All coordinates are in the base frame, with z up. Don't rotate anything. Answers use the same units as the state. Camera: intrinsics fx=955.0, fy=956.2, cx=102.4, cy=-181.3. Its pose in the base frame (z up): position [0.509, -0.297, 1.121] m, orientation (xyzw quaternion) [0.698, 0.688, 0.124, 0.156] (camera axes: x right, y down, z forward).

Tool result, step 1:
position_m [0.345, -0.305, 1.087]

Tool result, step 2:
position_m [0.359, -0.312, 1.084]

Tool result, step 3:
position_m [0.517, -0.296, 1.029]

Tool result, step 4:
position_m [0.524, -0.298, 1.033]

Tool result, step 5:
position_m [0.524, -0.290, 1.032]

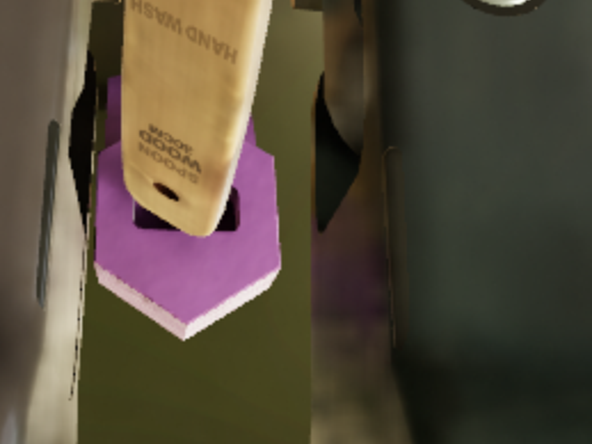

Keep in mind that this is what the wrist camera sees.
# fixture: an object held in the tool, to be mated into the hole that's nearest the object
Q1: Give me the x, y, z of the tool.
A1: [0.524, -0.290, 1.032]

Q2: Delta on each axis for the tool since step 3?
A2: [0.007, 0.006, 0.003]
